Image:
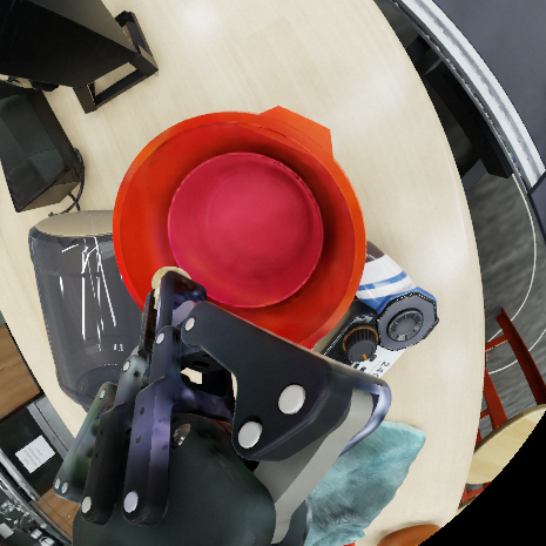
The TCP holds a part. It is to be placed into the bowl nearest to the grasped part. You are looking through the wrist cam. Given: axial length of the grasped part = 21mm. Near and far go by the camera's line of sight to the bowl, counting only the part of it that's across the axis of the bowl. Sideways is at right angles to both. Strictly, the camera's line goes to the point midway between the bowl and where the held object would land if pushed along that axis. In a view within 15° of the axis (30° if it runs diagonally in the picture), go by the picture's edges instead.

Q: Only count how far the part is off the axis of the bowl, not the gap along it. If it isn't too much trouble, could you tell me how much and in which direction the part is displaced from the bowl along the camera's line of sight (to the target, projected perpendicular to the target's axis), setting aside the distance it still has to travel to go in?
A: 22.5 mm away from the camera
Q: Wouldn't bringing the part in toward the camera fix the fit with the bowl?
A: Yes
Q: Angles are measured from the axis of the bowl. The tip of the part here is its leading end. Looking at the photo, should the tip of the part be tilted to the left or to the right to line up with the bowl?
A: To the right.
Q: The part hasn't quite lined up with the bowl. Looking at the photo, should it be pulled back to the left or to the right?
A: It should be pulled back to the right.
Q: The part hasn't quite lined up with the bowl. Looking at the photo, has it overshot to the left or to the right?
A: It has overshot to the left.
